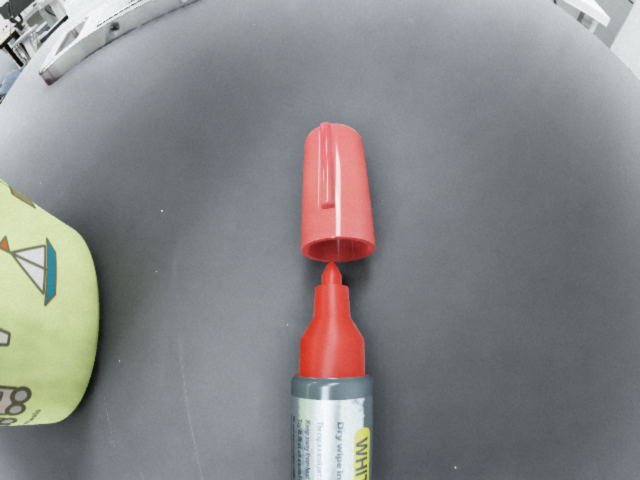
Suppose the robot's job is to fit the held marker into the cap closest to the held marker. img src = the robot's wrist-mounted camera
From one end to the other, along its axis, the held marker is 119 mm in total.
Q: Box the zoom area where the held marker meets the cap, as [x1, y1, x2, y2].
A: [220, 160, 430, 370]
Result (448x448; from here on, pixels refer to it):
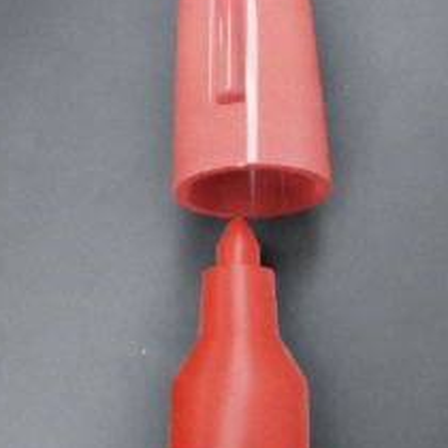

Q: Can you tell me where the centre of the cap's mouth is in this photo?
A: (252, 194)

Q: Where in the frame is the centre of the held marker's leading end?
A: (237, 217)

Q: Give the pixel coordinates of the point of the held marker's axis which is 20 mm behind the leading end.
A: (239, 399)

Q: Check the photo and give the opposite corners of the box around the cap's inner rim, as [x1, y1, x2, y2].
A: [185, 169, 319, 215]

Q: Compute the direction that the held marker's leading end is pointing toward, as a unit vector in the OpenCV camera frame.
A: [0.00, -0.93, 0.38]

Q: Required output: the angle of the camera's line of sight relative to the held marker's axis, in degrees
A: 72°

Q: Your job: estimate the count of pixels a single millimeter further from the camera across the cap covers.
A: 3.0

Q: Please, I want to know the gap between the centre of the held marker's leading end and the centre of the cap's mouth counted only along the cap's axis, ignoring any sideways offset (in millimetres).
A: 2.7 mm

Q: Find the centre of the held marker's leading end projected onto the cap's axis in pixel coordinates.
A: (253, 217)

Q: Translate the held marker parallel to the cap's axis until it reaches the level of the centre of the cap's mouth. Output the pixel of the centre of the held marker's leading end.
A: (237, 194)

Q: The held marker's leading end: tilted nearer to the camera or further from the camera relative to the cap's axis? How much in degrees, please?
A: 0°
